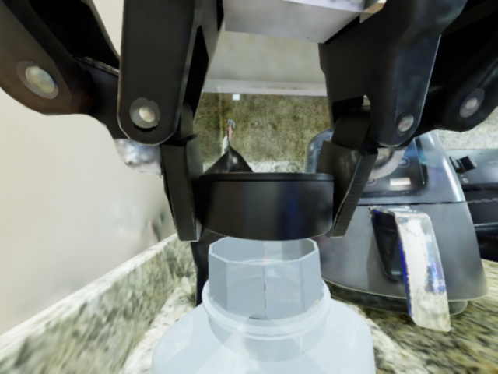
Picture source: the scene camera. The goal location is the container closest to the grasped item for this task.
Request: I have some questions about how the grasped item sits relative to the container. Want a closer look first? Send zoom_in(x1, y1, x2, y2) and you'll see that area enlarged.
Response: zoom_in(140, 144, 370, 374)
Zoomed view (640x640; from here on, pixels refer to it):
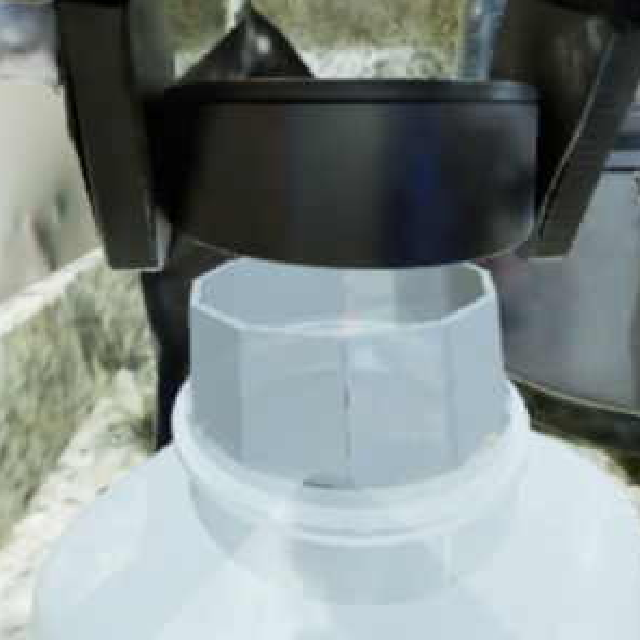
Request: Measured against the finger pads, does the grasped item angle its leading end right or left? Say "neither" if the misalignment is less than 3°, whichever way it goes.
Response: neither
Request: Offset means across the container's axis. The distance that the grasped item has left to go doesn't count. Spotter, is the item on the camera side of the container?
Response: Yes
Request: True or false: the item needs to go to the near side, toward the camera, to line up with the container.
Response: False
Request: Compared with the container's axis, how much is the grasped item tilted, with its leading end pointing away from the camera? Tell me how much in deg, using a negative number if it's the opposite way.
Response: 6
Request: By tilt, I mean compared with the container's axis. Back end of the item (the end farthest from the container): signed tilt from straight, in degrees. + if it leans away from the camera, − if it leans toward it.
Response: -6°
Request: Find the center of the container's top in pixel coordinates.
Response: [337, 275]
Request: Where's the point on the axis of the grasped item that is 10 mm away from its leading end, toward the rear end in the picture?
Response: [341, 144]
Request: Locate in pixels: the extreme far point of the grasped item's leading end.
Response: [339, 177]
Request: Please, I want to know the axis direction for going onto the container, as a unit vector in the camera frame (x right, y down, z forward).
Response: [0.04, 1.00, -0.08]
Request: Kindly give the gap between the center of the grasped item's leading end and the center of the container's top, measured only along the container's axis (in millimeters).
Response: 11.9 mm
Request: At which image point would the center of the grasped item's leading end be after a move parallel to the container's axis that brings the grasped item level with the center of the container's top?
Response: [344, 281]
